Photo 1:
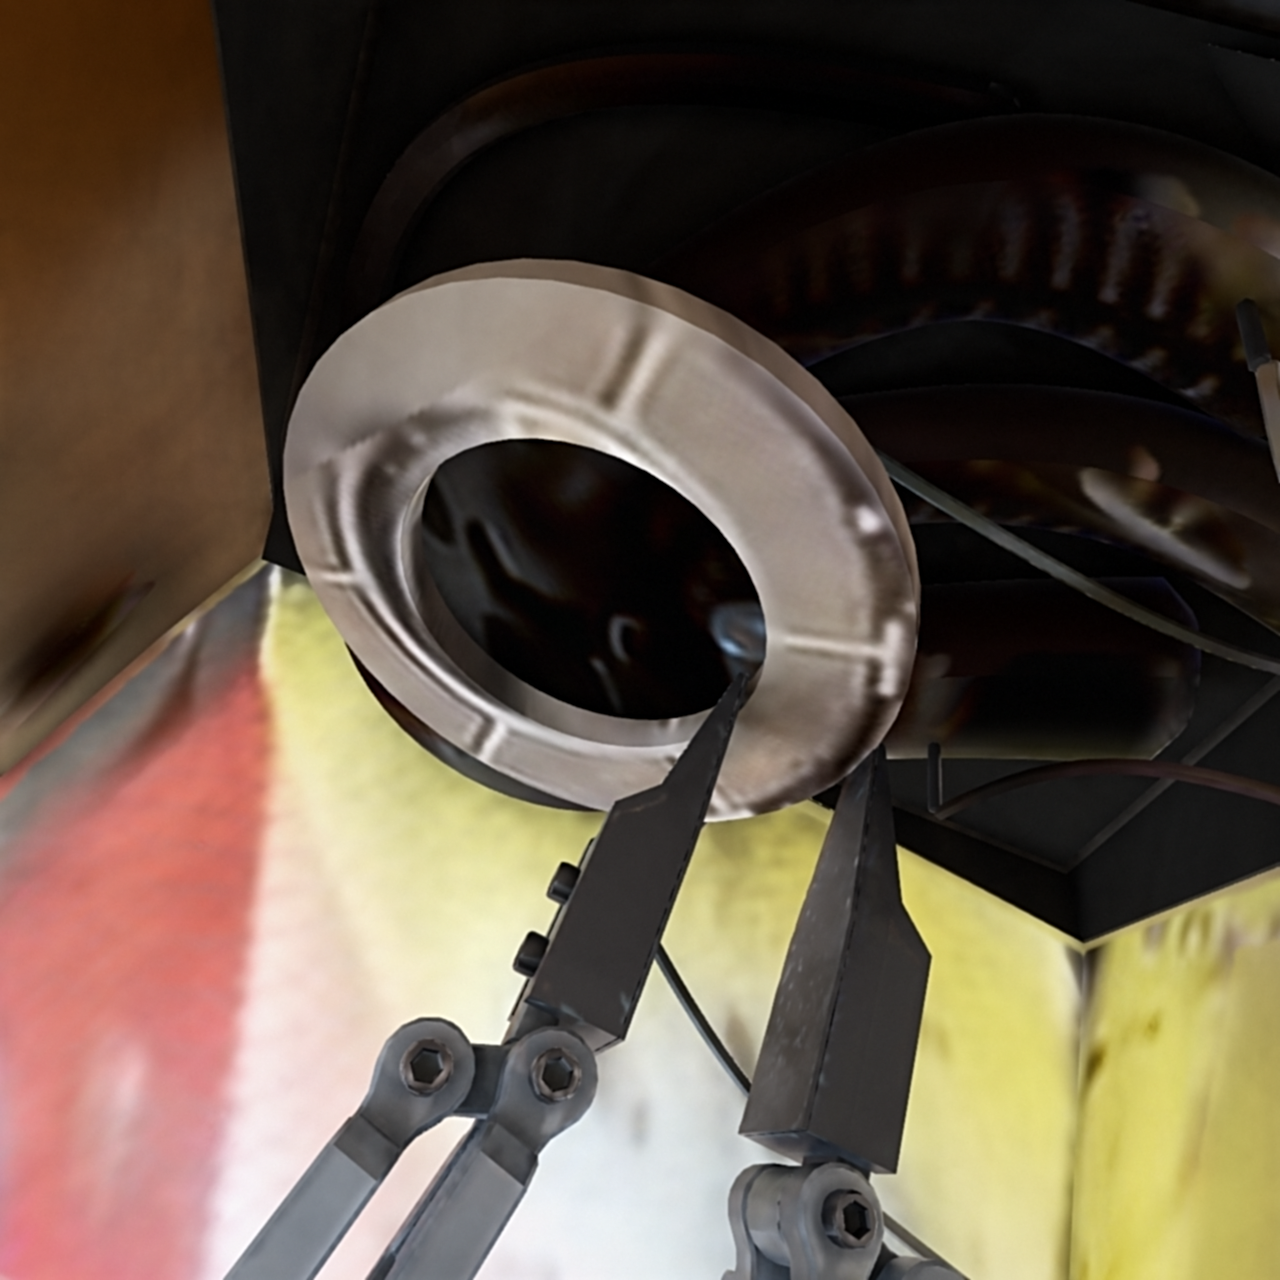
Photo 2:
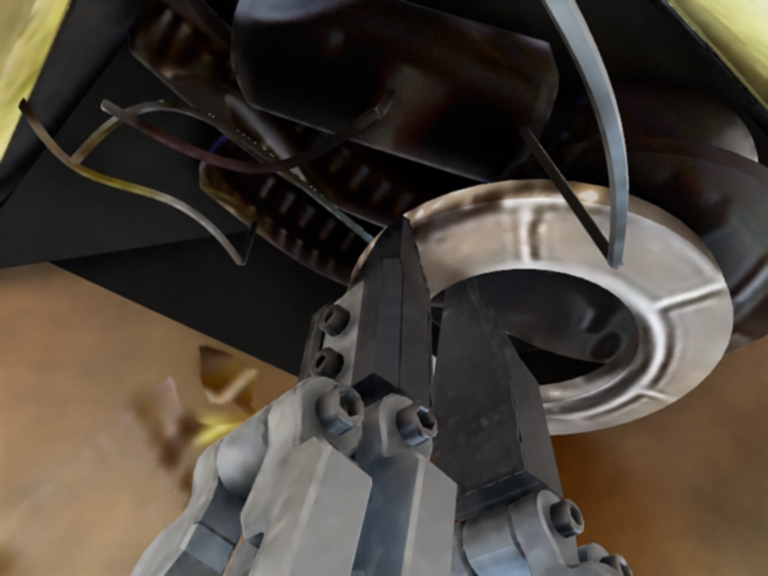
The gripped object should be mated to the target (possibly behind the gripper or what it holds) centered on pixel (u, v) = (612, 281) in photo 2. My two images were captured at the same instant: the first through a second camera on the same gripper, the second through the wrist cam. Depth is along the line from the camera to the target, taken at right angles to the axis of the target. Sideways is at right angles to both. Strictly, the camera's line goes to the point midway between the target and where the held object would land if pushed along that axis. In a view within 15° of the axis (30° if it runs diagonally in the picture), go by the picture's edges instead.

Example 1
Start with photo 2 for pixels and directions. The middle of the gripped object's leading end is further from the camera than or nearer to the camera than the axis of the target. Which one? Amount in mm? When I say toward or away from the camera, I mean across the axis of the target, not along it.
10 mm further
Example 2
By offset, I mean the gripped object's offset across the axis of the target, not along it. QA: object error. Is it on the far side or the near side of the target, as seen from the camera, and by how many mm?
Far side, 10 mm
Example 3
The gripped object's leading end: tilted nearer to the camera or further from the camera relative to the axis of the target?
Further
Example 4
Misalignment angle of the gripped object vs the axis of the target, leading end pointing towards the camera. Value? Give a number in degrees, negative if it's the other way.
-6
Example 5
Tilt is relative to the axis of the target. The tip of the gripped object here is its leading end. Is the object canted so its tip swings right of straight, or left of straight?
Left
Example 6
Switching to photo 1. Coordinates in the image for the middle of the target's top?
(540, 641)
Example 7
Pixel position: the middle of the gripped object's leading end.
(590, 588)
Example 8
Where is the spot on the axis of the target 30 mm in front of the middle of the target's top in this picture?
(479, 737)
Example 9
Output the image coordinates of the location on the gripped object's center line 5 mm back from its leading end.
(579, 607)
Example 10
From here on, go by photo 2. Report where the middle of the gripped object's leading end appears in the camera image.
(519, 327)
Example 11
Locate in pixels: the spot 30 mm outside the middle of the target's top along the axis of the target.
(607, 376)
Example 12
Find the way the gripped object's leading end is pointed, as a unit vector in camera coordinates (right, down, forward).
[0.15, -0.72, 0.67]
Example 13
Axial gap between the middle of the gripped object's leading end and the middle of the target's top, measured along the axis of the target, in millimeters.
13 mm
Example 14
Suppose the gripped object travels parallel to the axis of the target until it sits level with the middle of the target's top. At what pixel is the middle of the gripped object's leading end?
(525, 293)
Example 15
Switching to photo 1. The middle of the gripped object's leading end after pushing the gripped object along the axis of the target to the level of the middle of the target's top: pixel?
(611, 554)
